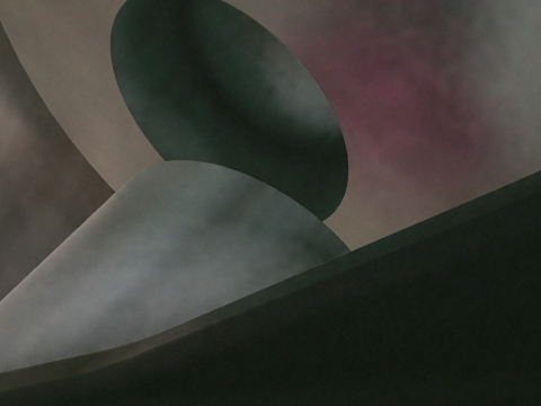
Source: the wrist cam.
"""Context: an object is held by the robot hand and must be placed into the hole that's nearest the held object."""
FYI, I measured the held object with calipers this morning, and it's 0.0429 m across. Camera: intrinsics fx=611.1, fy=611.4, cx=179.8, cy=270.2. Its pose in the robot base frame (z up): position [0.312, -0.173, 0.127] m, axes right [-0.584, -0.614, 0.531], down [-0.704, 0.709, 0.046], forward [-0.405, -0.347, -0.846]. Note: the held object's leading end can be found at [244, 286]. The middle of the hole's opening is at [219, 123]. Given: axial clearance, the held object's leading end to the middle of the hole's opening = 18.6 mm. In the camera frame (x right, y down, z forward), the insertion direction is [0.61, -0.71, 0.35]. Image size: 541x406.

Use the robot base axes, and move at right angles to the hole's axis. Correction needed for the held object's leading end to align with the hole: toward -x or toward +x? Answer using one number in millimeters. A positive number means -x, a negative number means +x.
-16

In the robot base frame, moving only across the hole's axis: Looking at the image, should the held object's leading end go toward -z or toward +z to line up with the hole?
-z

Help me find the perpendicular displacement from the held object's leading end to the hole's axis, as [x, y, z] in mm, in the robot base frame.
[15.6, 0.0, -9.8]

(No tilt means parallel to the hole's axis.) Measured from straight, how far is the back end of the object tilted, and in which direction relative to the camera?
10°, toward the camera

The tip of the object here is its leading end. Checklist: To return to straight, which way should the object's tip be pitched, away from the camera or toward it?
The tip should be pitched 10° toward the camera.

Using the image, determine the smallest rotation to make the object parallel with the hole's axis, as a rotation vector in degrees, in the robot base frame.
[-9, 0, 4]

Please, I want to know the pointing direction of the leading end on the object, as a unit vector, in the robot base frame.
[-0.08, -0.99, -0.15]

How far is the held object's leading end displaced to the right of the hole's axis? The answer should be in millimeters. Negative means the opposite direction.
18

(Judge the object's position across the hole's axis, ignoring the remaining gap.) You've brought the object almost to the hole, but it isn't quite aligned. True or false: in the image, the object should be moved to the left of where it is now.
True
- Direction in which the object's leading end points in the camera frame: [0.57, -0.65, 0.50]
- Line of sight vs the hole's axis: 57°
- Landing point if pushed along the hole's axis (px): [316, 197]
